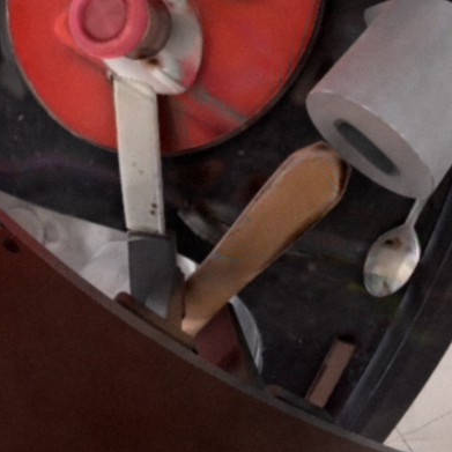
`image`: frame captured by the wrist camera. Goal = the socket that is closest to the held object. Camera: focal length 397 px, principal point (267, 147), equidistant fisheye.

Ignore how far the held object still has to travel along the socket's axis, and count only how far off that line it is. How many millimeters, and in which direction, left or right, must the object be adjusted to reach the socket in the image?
7.9 mm, right

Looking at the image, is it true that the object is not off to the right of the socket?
Yes

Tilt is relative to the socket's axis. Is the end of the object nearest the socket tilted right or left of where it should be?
right

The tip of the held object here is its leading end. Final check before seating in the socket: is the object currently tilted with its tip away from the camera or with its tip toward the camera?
It is tilted with its tip 14° toward the camera.

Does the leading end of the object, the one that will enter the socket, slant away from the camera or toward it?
toward

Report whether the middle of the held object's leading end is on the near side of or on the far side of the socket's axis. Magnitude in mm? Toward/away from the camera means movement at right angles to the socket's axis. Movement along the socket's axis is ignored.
10.8 mm to the far side

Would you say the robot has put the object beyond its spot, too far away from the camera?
Yes

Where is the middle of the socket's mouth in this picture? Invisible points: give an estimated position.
(366, 148)

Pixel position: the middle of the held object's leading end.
(337, 152)

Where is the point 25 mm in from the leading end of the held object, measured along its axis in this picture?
(296, 197)

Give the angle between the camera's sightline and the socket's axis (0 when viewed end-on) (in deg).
70

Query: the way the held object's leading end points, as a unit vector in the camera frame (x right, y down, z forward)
[0.67, -0.74, -0.07]

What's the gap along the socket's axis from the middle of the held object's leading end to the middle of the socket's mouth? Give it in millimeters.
5.6 mm

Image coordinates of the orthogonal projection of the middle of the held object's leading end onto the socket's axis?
(357, 159)

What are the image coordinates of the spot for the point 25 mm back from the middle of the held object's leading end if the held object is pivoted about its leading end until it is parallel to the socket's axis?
(298, 199)

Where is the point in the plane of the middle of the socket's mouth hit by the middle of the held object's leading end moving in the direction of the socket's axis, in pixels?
(345, 142)
